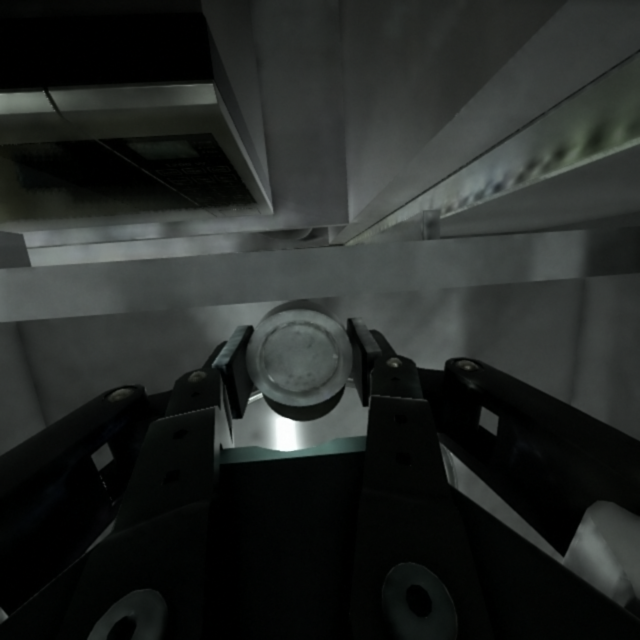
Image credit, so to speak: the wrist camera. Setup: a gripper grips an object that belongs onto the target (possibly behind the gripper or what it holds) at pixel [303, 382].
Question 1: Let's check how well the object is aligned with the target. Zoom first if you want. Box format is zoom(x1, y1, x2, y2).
zoom(120, 190, 420, 490)
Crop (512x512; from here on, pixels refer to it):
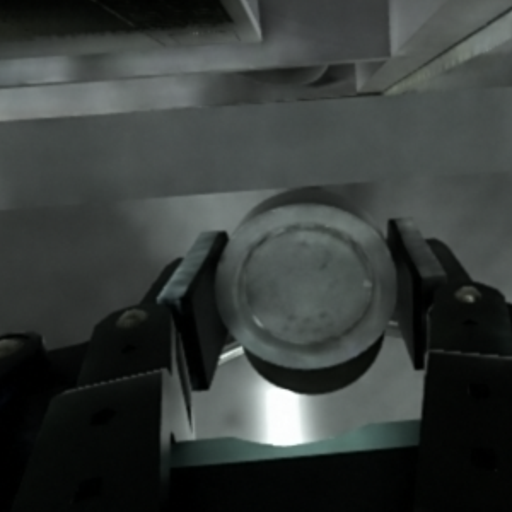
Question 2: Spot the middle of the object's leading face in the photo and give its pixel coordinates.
[308, 268]
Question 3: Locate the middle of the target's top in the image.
[313, 328]
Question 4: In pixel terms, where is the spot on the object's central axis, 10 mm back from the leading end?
[307, 286]
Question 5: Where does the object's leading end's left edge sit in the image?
[226, 268]
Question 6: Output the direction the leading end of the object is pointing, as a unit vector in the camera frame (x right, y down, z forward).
[-0.05, -0.32, 0.95]
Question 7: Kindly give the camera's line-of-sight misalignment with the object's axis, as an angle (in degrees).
25°
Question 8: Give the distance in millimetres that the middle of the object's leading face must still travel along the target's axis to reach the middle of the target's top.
9.9 mm
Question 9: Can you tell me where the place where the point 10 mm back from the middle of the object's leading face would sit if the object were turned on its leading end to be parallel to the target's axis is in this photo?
[308, 280]
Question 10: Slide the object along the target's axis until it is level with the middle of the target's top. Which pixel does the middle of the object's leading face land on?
[309, 257]
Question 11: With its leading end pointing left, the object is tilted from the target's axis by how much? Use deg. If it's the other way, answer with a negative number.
-1
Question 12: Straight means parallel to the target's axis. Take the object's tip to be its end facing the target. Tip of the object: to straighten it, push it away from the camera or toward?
Away
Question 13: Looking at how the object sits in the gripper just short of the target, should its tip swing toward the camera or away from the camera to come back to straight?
Its tip should swing 8° away from the camera.
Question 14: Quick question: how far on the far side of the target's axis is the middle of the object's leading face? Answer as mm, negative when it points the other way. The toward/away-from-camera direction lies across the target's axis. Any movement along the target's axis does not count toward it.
-20.4
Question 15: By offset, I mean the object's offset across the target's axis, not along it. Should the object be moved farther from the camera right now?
Yes
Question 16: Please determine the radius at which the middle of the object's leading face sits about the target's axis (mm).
20.4 mm
